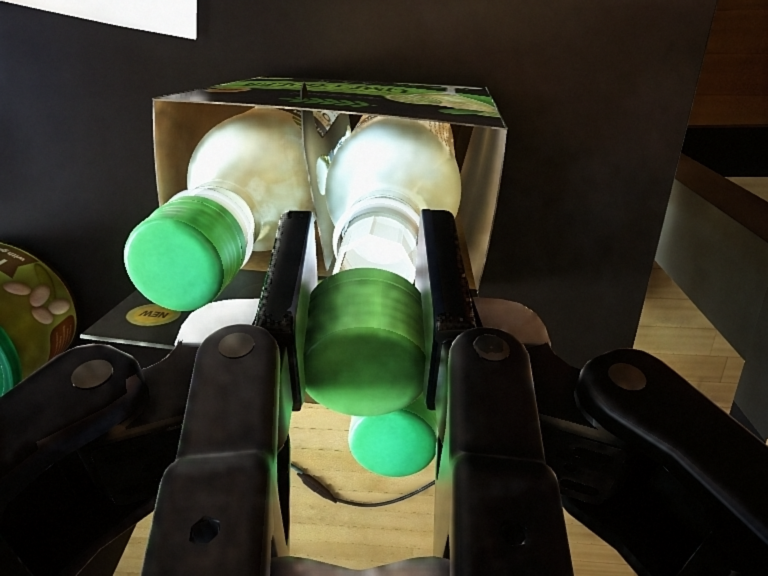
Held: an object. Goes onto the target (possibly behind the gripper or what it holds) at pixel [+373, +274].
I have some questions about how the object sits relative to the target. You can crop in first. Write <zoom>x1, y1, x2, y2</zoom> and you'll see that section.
<zoom>230, 180, 470, 420</zoom>
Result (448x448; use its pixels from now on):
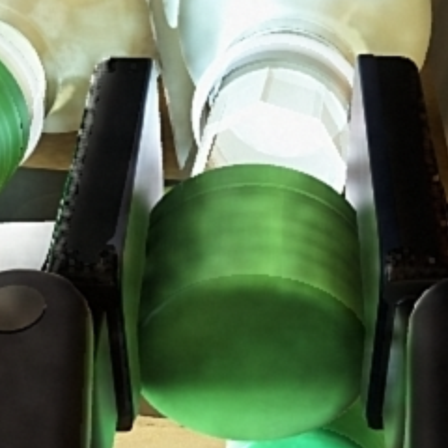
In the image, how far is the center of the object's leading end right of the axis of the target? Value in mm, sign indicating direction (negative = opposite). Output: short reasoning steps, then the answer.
Leading end at [254, 253], target at [268, 176]
Gap along the axis ≈ 19.9 mm
Pushed straight on, it lands at [270, 179]
Its miss has a component of 2.6 px right
Scale that way ≈ 7.68 px/mm
Offset = 2.6 / 7.68 = 0.3 mm
Final answer: 0.3
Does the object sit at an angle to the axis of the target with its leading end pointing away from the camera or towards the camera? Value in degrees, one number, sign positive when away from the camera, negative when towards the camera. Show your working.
If it were straight, the object would be seen about 30° from end-on
It's seen about 42° from end-on
Its tail end leans 42 - 30 = 12° away from the camera, so its leading end points towards the camera
Final answer: -12
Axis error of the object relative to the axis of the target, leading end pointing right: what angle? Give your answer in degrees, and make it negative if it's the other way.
-8
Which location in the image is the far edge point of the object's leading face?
[233, 331]
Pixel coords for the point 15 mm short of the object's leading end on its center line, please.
[252, 351]
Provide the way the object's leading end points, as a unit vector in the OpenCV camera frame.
[-0.01, -0.63, 0.77]
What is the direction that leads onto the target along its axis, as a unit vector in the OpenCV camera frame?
[0.08, -0.44, 0.89]
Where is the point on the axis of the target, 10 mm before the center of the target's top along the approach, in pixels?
[260, 211]
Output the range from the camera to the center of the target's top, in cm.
13.6 cm
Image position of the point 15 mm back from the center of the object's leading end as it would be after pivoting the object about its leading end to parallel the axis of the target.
[238, 325]
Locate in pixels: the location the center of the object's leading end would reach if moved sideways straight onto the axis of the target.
[251, 250]
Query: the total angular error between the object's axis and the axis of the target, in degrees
14 deg
